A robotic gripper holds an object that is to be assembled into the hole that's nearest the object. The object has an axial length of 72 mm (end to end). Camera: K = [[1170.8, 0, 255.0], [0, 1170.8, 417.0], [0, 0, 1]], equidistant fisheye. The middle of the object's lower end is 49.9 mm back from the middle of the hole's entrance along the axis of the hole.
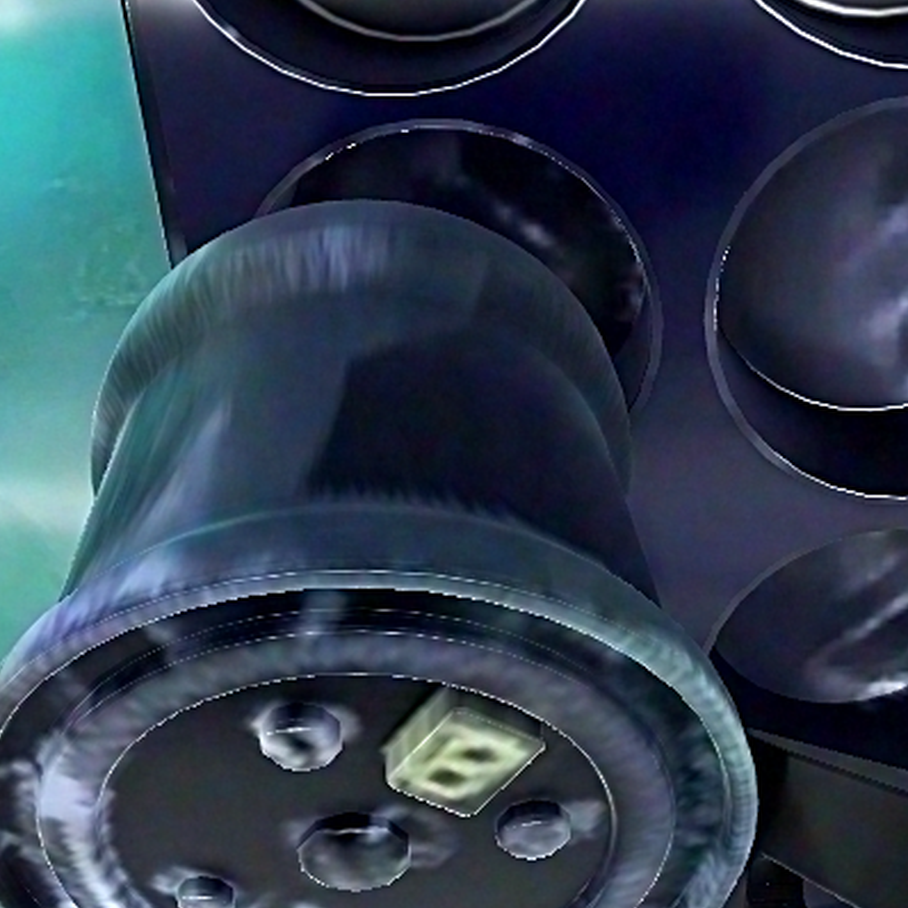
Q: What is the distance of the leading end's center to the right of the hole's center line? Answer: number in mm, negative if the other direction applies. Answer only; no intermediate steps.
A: -5.6

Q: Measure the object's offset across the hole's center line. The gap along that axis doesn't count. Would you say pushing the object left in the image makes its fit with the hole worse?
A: Yes

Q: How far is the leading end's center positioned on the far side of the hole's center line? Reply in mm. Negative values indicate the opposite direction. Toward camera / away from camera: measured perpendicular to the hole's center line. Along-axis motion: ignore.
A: -2.6

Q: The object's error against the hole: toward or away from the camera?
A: Toward

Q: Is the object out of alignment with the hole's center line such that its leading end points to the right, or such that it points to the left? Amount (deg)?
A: 11° left

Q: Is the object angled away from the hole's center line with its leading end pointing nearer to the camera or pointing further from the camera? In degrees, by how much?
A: 0°

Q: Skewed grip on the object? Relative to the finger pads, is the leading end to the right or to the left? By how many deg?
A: 1° left

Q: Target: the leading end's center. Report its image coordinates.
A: (361, 440)

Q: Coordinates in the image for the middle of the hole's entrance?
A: (441, 327)

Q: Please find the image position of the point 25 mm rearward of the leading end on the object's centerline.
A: (360, 553)

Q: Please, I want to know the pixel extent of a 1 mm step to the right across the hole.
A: 5.7

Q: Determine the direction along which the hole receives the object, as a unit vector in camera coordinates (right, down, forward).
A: [0.27, -0.46, 0.85]

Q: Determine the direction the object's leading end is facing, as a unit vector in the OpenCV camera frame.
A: [0.08, -0.52, 0.85]

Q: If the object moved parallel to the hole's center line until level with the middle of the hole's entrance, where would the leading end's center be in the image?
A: (415, 303)

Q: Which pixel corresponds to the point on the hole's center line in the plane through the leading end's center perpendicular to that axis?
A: (393, 470)

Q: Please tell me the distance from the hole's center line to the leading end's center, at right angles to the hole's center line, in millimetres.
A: 6.2
